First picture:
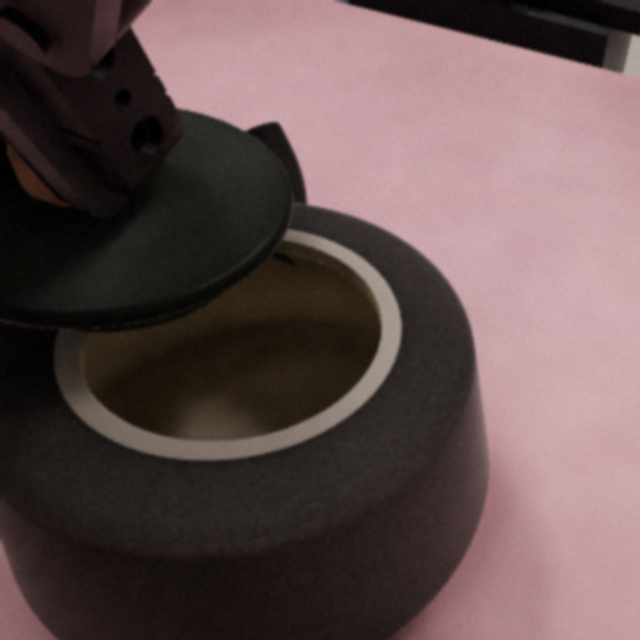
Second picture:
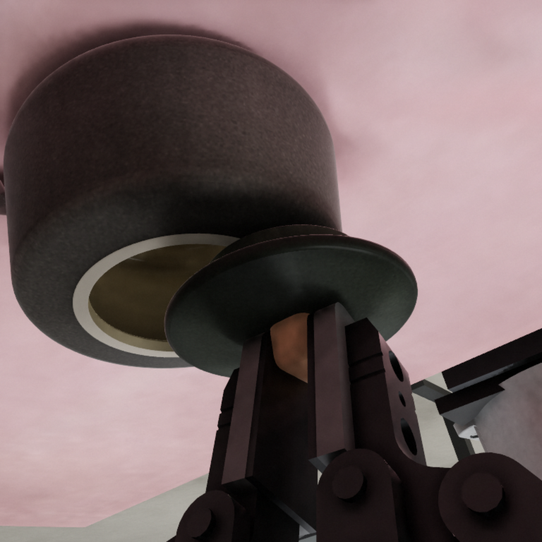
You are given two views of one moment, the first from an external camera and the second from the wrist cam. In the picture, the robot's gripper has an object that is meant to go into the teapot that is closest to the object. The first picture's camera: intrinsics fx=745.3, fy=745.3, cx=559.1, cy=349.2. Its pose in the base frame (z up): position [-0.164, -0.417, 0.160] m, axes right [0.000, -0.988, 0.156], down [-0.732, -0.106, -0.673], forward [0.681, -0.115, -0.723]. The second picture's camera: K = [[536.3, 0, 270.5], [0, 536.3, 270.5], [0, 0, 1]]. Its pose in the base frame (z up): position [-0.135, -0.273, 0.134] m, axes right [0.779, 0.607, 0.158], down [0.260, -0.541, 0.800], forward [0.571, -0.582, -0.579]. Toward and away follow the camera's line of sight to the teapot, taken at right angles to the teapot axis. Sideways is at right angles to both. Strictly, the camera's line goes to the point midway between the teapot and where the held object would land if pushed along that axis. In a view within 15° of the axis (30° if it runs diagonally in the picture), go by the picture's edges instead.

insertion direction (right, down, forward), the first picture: [-0.16, 0.67, 0.72]
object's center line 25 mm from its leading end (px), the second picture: [302, 369]
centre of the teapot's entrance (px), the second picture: [189, 305]
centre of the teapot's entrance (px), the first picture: [238, 326]
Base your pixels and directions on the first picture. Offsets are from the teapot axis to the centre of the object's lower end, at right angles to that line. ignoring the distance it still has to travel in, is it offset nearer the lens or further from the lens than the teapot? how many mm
further from the lens, 23.0 mm
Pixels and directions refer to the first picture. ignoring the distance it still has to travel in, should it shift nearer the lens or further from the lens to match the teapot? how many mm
nearer the lens, 23.0 mm
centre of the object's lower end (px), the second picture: [284, 279]
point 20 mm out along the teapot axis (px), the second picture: [194, 374]
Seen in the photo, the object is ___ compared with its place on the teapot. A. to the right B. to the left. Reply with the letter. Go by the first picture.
B
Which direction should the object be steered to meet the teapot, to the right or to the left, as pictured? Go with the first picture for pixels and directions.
It should be steered to the right.
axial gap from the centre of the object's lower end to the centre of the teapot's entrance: 2.4 mm
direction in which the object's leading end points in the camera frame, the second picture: [-0.14, -0.80, 0.58]
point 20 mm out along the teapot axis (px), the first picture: [219, 240]
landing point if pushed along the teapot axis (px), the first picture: [133, 261]
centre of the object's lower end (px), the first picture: [130, 252]
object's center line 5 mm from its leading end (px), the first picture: [123, 231]
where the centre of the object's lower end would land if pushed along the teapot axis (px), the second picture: [283, 271]
